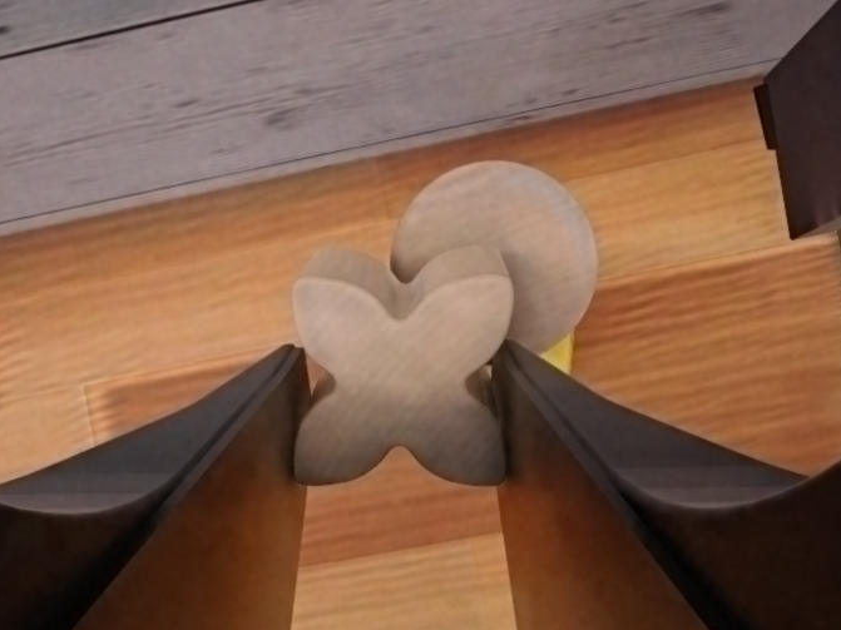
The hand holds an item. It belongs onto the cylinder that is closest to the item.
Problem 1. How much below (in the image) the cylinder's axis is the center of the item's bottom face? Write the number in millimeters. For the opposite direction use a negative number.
+10.4
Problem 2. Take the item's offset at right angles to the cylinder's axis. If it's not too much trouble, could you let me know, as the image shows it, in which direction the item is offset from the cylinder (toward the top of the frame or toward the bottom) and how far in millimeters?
Toward the bottom of the frame, 10.4 mm
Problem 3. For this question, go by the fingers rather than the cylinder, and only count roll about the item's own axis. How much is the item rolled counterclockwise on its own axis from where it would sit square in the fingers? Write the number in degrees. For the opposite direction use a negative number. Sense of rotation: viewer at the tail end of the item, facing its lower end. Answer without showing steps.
-1
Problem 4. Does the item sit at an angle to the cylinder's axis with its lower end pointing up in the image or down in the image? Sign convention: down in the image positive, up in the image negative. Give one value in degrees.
-16
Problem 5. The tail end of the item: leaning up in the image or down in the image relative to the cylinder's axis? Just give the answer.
down
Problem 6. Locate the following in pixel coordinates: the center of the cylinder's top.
[493, 262]
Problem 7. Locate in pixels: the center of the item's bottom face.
[405, 337]
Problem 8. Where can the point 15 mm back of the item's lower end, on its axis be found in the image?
[401, 364]
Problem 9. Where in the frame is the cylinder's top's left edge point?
[388, 264]
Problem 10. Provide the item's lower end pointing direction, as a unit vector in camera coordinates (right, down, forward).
[0.09, -0.25, 0.96]
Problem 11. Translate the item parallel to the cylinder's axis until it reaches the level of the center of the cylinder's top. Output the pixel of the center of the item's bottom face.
[406, 339]
